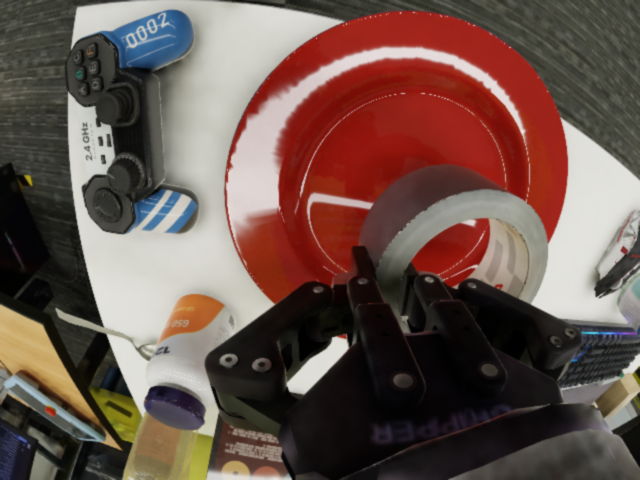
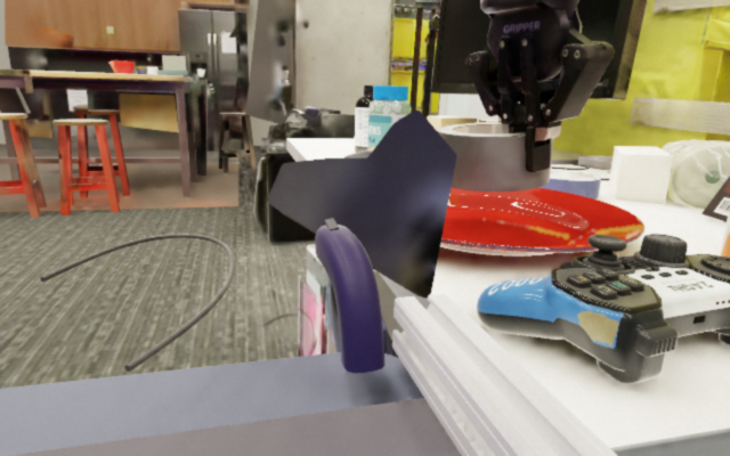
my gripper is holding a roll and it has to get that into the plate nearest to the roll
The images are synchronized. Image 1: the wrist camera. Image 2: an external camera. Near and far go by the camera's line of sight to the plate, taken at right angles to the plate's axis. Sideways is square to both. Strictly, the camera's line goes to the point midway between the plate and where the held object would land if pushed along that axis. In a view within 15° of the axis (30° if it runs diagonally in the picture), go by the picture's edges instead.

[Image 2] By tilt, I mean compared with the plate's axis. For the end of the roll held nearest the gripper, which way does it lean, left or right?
left
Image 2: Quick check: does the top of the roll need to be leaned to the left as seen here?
No.
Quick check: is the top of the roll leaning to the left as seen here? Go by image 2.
Yes.
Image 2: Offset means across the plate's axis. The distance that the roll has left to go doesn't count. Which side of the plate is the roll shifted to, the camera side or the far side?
The far side, 11 mm.
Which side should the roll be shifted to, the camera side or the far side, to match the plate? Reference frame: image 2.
The camera side, 11 mm.
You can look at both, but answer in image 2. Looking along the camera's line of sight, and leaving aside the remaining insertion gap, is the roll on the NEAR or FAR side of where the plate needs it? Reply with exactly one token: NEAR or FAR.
FAR
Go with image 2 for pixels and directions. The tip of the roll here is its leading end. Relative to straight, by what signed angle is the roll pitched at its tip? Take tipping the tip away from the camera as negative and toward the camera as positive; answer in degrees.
-4°
